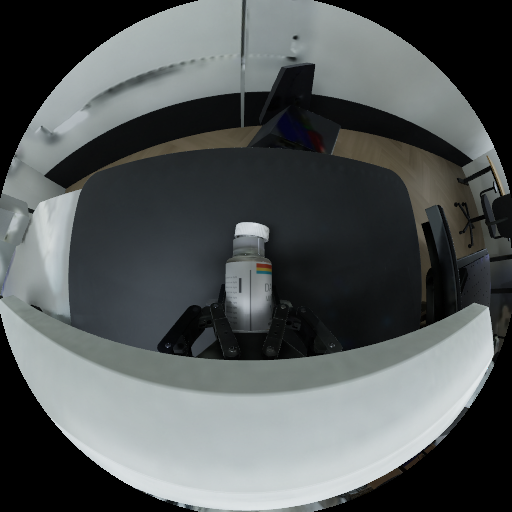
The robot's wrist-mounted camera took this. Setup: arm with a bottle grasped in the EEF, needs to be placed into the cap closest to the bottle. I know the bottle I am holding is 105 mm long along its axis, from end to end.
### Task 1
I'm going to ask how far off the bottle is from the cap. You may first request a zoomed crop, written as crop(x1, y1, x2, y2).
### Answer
crop(150, 190, 300, 340)
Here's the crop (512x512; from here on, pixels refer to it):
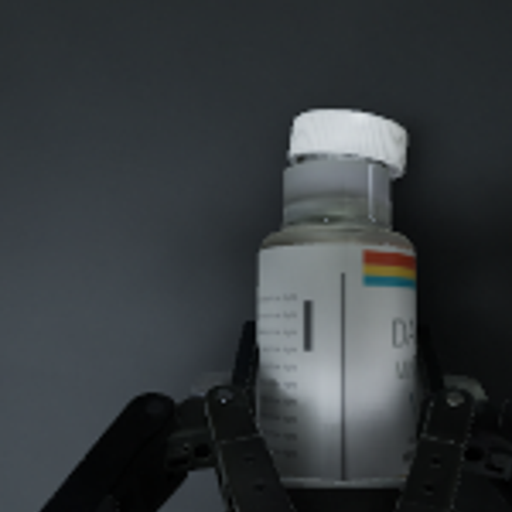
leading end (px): [337, 173]
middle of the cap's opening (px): [345, 167]
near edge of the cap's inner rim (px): [347, 155]
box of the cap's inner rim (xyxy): [295, 153, 396, 178]
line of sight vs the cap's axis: 78 degrees
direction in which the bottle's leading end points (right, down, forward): [0.00, -0.99, 0.17]
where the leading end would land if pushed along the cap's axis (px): [338, 161]
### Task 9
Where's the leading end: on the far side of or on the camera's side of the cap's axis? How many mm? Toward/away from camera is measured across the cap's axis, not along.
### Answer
Hard to tell from this view: somewhere between 27.0 mm to the camera's side and 4.0 mm to the camera's side. I'd look again from closer, or from another side.
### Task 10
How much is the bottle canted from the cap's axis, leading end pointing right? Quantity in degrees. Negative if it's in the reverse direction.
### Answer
-7
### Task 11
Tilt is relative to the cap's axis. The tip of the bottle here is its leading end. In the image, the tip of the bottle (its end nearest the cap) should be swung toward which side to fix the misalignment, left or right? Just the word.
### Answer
right
